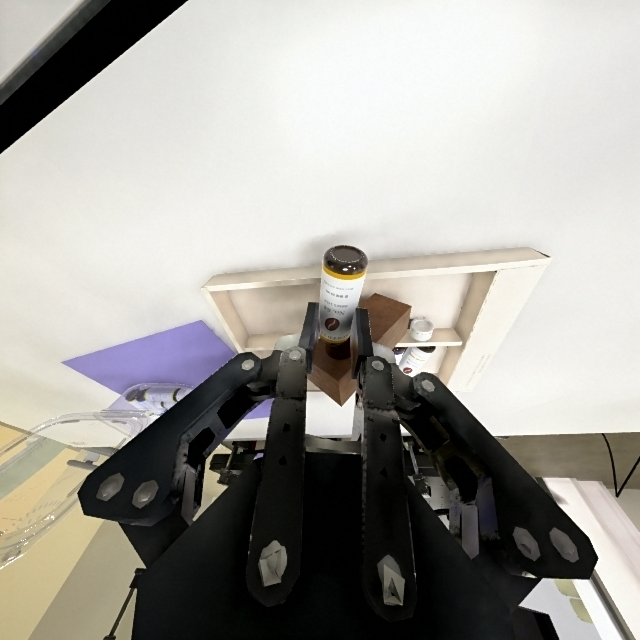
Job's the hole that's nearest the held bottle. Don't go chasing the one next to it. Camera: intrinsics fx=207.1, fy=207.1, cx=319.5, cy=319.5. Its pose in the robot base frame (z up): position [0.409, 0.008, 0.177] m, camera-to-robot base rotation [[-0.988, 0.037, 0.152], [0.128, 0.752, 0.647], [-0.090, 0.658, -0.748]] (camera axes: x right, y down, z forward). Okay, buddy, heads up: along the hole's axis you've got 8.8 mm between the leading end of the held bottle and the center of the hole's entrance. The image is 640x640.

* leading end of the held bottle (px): (332, 338)
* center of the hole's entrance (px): (340, 347)
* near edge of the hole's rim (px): (342, 359)
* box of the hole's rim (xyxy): [324, 335, 356, 359]
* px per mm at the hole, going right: 1.3
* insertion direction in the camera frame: [0.13, 0.75, 0.65]
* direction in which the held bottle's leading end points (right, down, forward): [-0.06, 0.68, 0.73]
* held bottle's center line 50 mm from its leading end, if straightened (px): (325, 279)
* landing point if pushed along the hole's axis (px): (333, 346)

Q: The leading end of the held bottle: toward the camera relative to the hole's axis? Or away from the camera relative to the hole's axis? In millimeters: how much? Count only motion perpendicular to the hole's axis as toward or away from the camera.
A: away, 1.7 mm

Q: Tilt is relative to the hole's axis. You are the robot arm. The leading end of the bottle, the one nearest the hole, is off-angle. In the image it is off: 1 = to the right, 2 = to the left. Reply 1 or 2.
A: 2

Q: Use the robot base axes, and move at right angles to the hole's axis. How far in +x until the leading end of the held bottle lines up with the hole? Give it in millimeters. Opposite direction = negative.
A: -5.3

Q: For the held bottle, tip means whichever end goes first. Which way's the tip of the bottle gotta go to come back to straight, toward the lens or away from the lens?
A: Toward

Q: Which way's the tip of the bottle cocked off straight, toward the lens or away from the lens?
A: Away

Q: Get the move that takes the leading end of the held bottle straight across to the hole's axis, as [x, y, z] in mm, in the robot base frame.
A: [-5.3, 0.0, 1.2]

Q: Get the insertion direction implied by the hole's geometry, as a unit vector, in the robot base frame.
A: [0.00, 1.00, 0.00]

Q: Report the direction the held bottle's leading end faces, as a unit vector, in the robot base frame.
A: [0.19, 0.98, -0.09]

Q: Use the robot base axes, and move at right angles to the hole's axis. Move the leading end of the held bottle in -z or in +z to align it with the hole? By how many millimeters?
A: +z, 1.2 mm
